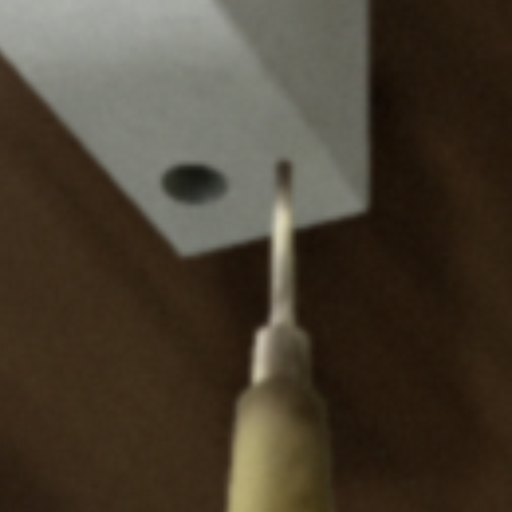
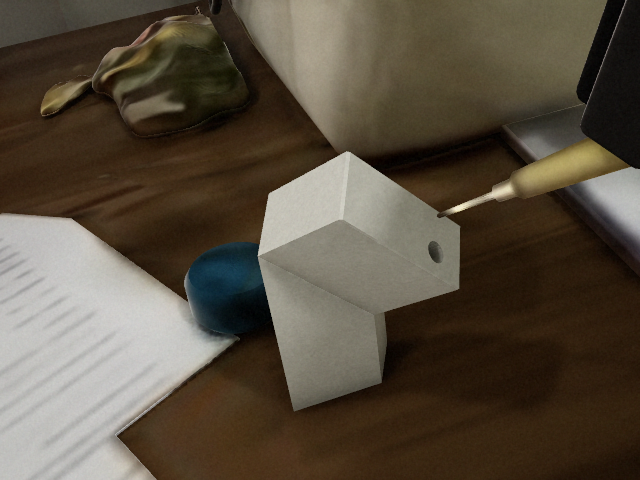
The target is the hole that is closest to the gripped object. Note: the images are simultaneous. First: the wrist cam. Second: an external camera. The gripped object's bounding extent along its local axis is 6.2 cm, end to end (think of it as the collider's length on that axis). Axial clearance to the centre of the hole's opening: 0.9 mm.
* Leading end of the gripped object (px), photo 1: [284, 158]
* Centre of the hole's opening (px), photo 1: [194, 184]
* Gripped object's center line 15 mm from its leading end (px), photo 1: [283, 319]
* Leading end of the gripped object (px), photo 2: [436, 216]
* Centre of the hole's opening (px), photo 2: [435, 252]
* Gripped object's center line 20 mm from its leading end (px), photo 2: [510, 188]
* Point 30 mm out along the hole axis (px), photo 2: [551, 211]
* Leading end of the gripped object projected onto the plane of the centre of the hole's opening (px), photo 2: [433, 217]
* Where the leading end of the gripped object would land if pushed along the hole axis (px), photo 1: [284, 149]
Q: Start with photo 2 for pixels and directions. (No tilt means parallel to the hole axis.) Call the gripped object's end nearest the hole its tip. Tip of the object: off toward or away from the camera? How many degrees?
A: Toward, 2°
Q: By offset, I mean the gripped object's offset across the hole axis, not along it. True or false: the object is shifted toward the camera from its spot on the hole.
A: False
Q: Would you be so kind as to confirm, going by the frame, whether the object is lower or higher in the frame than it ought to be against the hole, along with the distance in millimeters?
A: Higher, 8 mm
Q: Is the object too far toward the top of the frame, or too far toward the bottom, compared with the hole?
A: Too far toward the top
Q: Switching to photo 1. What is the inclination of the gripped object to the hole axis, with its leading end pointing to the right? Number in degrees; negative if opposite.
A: -1
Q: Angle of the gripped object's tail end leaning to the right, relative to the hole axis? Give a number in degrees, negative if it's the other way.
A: 1
